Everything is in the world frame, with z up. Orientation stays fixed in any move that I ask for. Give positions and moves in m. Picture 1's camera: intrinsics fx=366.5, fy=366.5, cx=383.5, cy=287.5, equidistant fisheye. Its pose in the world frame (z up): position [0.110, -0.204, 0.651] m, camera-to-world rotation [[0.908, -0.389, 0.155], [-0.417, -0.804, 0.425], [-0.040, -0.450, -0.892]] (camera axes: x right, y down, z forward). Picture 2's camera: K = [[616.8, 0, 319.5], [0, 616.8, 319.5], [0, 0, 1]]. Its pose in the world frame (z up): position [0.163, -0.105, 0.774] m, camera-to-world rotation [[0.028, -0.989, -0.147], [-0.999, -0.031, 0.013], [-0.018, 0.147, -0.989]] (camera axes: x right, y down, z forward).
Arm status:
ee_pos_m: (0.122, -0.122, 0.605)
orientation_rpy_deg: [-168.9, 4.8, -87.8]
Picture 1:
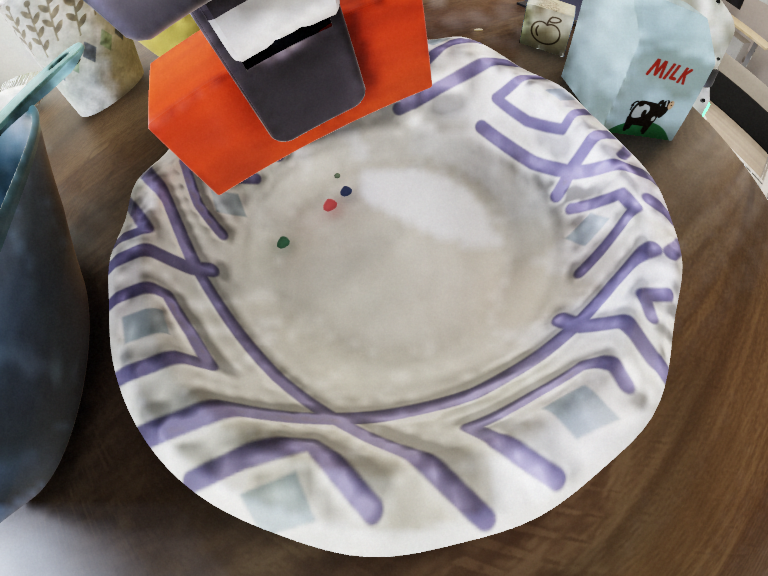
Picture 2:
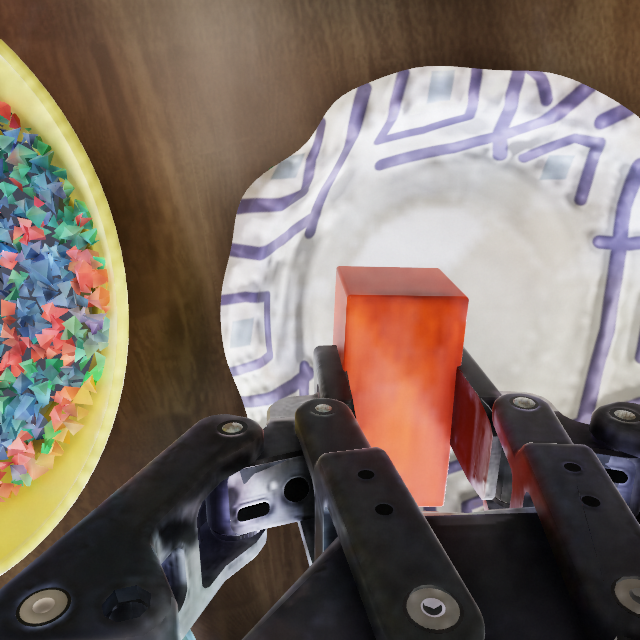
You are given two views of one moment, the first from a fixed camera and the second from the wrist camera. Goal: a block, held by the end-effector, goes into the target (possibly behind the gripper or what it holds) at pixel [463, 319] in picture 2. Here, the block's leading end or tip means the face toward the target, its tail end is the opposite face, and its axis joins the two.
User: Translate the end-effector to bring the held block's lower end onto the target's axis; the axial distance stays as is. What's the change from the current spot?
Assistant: (0.013, -0.025, 0.000)

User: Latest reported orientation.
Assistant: [-168.9, 4.8, -87.8]

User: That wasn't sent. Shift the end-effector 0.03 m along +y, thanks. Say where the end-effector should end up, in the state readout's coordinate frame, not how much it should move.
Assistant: (0.122, -0.092, 0.605)
